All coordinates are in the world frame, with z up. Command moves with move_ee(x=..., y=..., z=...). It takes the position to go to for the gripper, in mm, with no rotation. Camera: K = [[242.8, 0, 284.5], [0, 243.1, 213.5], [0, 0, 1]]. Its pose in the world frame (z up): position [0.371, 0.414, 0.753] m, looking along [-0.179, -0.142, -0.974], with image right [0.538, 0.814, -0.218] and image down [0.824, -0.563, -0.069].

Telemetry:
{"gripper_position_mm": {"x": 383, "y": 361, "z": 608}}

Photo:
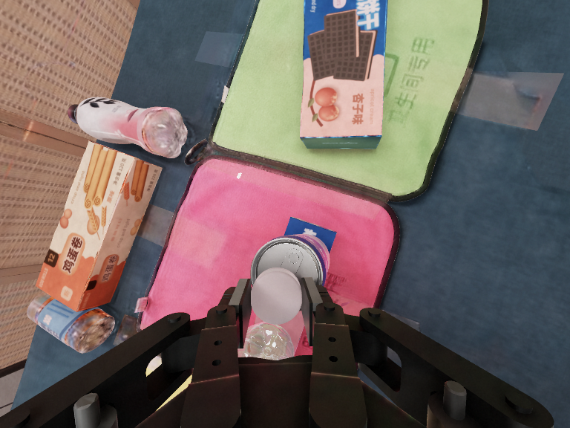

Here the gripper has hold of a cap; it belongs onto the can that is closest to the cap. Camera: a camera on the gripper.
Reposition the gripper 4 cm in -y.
move_ee(x=383, y=321, z=608)
